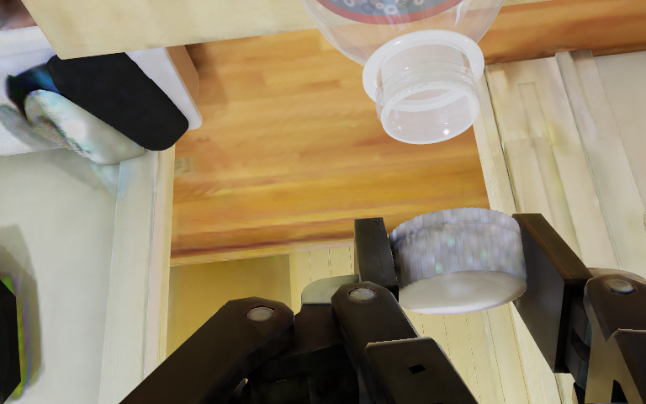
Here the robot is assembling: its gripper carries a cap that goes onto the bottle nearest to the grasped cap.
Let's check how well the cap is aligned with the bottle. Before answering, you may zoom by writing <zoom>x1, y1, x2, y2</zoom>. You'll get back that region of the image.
<zoom>250, 64, 590, 404</zoom>
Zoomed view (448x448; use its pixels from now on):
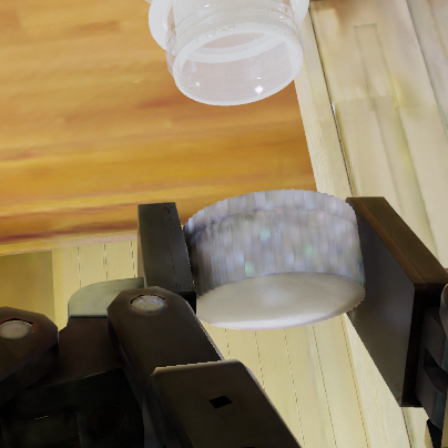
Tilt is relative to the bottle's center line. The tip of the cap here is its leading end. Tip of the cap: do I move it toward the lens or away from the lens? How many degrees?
Away from the lens, 2.0°
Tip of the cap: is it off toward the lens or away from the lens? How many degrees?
Toward the lens, 2.0°
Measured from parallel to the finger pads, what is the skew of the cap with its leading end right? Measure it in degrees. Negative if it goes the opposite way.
-0.6
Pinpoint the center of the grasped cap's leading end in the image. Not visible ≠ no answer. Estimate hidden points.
(267, 226)
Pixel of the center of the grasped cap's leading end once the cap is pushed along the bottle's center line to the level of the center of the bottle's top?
(241, 73)
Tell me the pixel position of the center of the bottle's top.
(238, 69)
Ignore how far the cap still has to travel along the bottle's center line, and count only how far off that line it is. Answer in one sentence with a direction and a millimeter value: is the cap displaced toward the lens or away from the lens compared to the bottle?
It is displaced 1.6 mm away from the lens.
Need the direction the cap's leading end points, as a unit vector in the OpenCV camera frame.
[-0.04, -0.89, 0.46]
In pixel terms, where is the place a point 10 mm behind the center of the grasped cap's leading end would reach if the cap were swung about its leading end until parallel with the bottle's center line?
(275, 278)
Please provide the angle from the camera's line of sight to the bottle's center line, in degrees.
54.8
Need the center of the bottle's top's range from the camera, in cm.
18.1 cm
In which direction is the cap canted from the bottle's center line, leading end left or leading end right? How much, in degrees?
1.9° right
